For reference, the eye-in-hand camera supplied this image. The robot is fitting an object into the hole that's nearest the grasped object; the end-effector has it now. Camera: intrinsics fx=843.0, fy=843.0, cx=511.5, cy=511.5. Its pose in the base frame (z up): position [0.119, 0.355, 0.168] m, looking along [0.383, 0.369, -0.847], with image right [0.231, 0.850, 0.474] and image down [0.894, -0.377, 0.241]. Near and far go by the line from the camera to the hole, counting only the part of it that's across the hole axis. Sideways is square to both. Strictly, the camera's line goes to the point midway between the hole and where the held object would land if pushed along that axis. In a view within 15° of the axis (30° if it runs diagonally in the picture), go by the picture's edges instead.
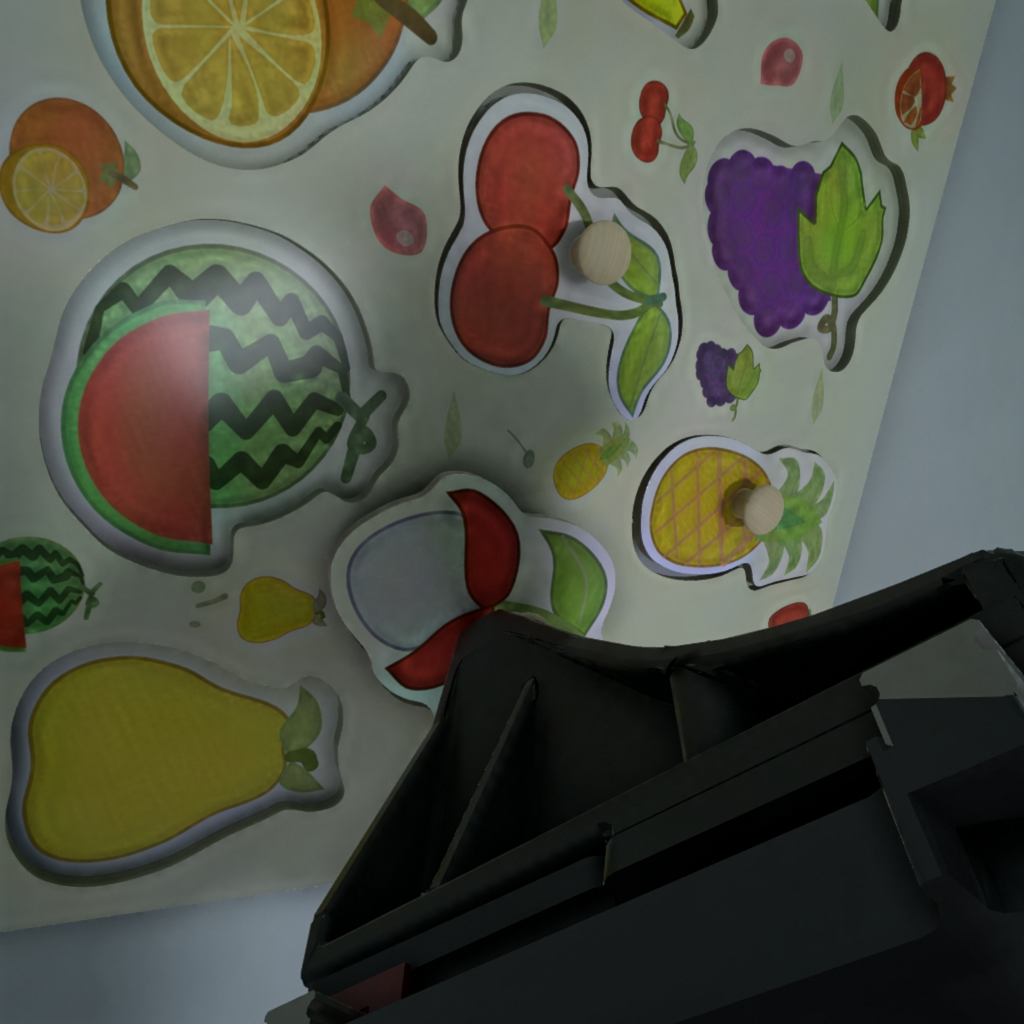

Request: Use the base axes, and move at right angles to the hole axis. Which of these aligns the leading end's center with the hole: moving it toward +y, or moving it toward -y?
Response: +y
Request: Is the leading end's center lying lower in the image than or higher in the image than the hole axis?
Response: higher
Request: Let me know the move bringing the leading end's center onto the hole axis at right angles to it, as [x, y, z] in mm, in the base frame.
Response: [5.1, 2.0, 0.0]
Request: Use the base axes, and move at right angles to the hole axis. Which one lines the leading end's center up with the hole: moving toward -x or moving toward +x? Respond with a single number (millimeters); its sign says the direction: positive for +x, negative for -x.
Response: +5.1
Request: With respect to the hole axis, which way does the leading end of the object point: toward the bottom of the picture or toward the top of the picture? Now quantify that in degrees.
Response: 4° up
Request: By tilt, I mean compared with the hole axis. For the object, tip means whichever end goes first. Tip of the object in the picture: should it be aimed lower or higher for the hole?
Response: lower
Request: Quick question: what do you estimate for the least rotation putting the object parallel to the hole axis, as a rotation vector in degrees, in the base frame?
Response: [-7, 3, 0]
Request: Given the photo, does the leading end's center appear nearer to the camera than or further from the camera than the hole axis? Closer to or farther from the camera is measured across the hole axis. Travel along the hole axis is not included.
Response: nearer
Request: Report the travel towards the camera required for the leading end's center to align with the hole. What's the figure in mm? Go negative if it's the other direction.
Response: -5.4
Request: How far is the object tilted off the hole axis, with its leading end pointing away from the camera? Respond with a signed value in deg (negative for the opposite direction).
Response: +6
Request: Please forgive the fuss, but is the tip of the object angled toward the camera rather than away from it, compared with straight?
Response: No
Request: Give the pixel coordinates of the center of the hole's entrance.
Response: [493, 616]
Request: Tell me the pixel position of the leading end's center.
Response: [492, 610]
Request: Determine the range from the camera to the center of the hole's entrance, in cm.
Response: 19.7 cm
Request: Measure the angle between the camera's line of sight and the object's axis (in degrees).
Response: 28
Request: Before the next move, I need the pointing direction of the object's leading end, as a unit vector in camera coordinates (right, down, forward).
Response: [-0.35, -0.23, 0.91]
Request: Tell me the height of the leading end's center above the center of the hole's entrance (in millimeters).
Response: 6.4
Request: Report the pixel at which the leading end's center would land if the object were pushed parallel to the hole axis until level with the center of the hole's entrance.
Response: [480, 601]
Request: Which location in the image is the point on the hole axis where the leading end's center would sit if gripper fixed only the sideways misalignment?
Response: [505, 626]
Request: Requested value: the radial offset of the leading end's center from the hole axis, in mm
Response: 5.5
